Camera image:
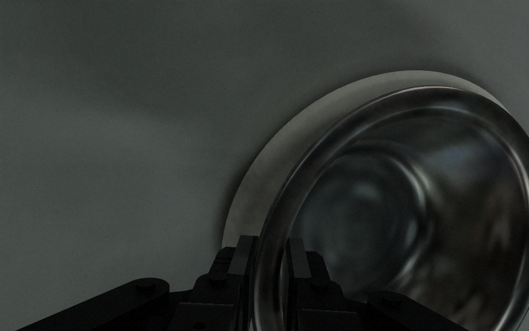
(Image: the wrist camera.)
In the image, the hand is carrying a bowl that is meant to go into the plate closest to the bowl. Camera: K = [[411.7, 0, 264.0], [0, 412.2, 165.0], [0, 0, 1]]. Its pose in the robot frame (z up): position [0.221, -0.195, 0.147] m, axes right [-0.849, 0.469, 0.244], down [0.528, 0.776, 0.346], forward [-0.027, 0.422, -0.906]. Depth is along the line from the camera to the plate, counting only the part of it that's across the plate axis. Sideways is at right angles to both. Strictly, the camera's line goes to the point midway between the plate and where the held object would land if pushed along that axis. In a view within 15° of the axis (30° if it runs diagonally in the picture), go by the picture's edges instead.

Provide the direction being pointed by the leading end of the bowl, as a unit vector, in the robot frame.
[0.16, 0.08, -0.98]
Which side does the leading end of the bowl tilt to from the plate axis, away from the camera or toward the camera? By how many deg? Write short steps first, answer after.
Leading end at x=354, y=226
30 mm back along its center line: x=392, y=250
If it were straight, that would be at x=385, y=260
The difference has a component of 2.1 px toward the camera
At about 1.79 px/mm, that's 2.1 / 1.79 = 1.2 mm
Its tail end leans asin(1.2 / 30) = 2° that way, so its leading end points away from the camera
Answer: away, 2°
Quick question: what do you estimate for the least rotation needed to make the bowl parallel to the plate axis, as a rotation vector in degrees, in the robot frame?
[-5, 9, 0]
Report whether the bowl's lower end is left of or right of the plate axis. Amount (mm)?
left, 8.1 mm
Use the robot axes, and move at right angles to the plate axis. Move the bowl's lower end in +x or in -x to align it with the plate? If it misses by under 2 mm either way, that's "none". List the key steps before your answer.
Move right ≈ 8.1 mm, along [-0.97, -0.24, 0.00]
Move away from the camera ≈ 30.5 mm, along [-0.24, 0.97, 0.00]
x: 8.1 × -0.97 + 30.5 × -0.24 = -15.2 mm
Answer: -x
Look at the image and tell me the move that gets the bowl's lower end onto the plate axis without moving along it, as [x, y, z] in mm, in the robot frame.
[-15.0, 27.8, 0.0]
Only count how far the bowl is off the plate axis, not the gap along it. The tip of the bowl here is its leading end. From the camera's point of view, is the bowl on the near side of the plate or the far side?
The near side.
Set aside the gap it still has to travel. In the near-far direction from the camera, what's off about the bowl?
It's too near the camera.
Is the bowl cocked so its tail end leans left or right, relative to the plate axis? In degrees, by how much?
right, 10°
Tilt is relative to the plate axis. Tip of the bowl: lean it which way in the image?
Right
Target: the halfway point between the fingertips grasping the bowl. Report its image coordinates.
x=269, y=268
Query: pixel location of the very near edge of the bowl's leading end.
x=303, y=176
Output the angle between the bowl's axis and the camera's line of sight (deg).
38°
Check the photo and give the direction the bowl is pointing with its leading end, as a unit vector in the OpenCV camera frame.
[-0.34, -0.19, 0.92]
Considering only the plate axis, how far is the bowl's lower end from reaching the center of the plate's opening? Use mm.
8.7 mm
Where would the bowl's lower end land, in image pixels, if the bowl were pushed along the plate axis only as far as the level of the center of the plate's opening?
x=346, y=218
